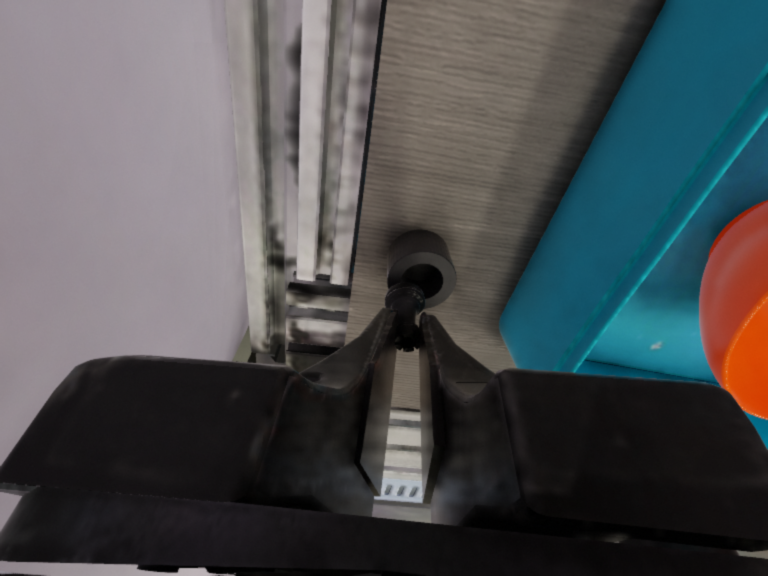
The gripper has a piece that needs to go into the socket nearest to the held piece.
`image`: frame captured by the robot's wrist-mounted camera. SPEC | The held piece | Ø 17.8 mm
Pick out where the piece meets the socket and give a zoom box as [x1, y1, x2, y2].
[340, 220, 470, 350]
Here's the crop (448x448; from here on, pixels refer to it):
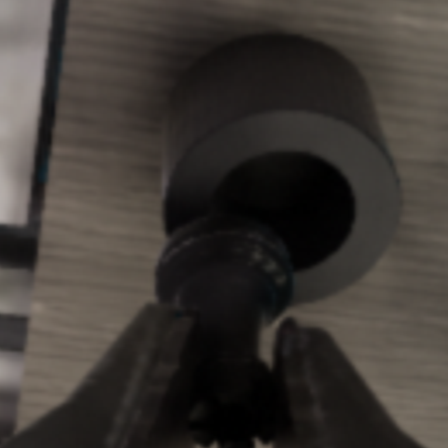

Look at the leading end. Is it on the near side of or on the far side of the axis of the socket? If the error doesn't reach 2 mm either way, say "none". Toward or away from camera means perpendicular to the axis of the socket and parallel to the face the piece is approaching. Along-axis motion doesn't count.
Far side

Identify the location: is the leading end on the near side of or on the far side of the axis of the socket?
Far side

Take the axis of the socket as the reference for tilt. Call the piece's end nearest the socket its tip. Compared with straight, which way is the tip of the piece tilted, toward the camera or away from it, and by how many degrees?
Toward the camera, 6.1°

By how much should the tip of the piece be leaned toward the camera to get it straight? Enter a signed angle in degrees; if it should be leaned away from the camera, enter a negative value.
-6.1°
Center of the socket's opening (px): (282, 214)
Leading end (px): (222, 264)
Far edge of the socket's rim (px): (287, 273)
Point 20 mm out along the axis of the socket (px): (296, 307)
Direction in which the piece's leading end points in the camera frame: [-0.01, -0.64, 0.76]
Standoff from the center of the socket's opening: 4.0 mm
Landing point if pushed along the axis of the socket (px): (220, 246)
